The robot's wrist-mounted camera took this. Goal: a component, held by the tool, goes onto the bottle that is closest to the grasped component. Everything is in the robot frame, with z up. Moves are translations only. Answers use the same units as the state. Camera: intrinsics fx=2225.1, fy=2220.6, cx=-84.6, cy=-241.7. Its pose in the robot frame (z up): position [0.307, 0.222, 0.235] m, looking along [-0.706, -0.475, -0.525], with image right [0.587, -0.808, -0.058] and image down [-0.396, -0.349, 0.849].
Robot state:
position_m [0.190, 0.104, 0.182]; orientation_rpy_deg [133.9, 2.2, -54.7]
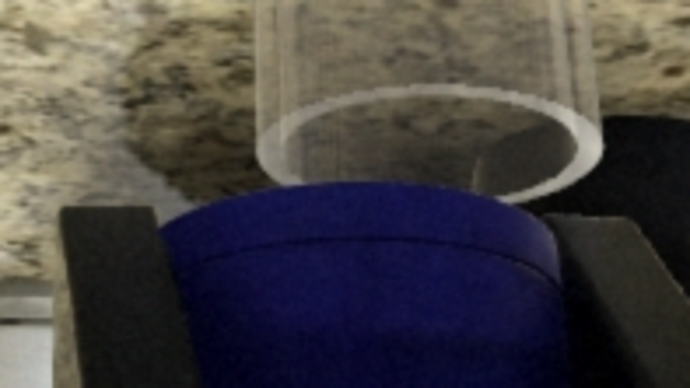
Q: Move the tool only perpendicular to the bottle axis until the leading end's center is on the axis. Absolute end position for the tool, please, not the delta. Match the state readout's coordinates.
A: [0.194, 0.098, 0.182]
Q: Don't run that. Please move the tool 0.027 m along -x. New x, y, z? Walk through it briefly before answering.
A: Now at [0.190, 0.104, 0.182]
Move by [-0.027, 0.000, 0.000]
x: 0.190 - 0.027 = 0.163
y: 0.104 + 0.000 = 0.104
z: 0.182 + 0.000 = 0.182
Final answer: [0.163, 0.104, 0.182]
